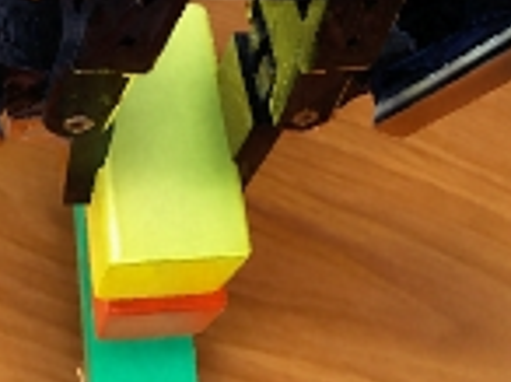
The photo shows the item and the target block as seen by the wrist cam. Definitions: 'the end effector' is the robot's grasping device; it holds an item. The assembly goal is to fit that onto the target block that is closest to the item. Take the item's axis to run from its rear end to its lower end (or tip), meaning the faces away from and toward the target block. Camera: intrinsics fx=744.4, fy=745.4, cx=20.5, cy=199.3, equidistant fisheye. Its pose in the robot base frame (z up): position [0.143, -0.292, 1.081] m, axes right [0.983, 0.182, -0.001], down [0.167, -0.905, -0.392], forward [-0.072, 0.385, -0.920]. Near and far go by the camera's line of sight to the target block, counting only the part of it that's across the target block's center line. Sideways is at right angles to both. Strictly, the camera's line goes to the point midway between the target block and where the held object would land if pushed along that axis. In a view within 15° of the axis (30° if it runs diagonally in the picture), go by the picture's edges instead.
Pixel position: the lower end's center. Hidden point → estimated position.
(142, 176)

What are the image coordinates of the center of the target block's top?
(156, 190)

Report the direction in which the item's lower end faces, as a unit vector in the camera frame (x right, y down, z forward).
[0.00, 0.38, 0.93]

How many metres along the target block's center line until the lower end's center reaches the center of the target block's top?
0.0016 m

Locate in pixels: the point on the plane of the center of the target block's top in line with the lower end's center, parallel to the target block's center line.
(141, 179)

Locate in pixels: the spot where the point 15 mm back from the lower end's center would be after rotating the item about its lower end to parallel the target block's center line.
(152, 148)

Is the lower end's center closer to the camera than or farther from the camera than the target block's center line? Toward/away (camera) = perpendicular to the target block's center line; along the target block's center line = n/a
farther

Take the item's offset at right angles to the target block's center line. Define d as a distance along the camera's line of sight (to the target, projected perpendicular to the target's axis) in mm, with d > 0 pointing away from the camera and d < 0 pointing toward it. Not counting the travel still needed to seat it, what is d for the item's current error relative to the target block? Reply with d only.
1.4

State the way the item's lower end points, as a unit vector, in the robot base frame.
[-0.01, 0.01, -1.00]

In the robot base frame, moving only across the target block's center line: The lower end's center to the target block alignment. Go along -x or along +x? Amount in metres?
0.0039 m +x

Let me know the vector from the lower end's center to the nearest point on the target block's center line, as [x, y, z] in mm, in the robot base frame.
[3.9, -2.3, 0.0]

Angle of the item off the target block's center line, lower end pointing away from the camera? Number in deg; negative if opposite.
1

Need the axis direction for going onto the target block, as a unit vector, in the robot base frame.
[0.00, 0.00, -1.00]

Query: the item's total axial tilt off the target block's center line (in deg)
1
